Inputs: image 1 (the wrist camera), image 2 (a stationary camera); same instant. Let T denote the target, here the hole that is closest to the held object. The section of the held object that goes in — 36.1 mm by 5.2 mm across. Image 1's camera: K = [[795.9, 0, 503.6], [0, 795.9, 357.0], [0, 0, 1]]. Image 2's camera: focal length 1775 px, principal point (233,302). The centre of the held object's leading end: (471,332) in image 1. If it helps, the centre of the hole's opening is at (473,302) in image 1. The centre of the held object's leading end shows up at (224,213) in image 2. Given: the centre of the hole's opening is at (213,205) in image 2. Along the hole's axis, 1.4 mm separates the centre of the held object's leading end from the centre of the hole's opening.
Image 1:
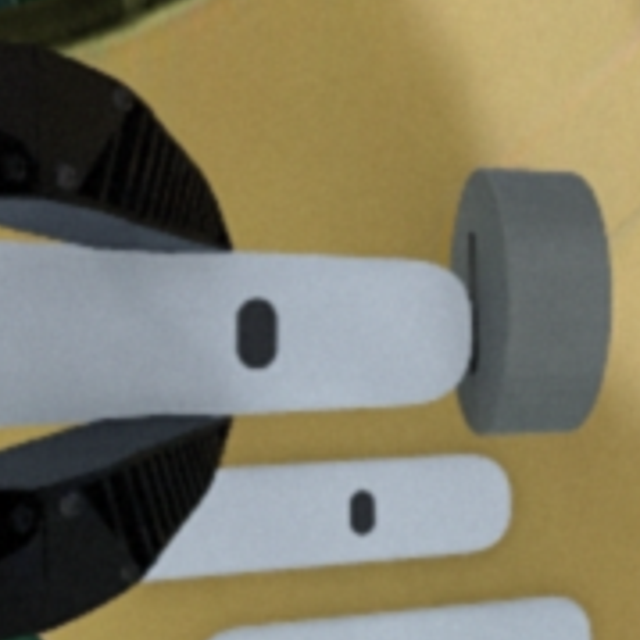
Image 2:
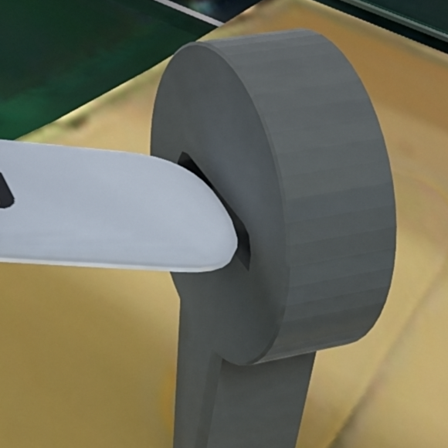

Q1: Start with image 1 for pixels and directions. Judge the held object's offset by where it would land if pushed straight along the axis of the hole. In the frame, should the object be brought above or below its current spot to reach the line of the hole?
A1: Above
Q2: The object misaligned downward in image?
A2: Yes
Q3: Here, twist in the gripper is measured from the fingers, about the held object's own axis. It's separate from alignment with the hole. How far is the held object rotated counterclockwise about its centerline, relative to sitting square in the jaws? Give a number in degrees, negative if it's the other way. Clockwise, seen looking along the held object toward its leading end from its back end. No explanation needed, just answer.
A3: -1
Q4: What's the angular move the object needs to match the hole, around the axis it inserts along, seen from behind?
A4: 6 degrees counterclockwise
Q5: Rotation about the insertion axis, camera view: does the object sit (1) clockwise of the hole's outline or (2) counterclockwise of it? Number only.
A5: 1
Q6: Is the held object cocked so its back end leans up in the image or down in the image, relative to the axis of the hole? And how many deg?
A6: 0 deg
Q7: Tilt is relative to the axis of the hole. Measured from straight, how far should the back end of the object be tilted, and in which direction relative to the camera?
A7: 15°, away from the camera
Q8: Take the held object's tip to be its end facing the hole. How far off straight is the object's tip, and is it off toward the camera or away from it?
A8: 15°, away from the camera
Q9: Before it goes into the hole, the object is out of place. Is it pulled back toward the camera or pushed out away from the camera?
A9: Pulled back
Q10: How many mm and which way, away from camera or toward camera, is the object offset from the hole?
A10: 4 mm toward the camera.
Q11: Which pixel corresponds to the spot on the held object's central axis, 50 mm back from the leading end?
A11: (291,333)
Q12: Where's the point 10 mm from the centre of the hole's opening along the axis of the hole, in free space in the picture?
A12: (438,302)
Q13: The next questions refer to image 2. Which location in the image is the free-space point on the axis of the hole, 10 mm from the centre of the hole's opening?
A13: (173,212)
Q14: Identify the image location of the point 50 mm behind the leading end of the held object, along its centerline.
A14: (22,197)
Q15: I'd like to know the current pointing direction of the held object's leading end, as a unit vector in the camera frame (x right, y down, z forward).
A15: [0.84, 0.04, 0.54]
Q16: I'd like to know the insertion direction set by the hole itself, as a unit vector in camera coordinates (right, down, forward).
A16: [0.90, -0.17, 0.40]
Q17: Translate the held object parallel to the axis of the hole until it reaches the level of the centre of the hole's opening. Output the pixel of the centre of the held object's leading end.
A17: (230,212)
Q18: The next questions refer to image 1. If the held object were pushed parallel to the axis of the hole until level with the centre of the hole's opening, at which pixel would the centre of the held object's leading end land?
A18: (476,332)
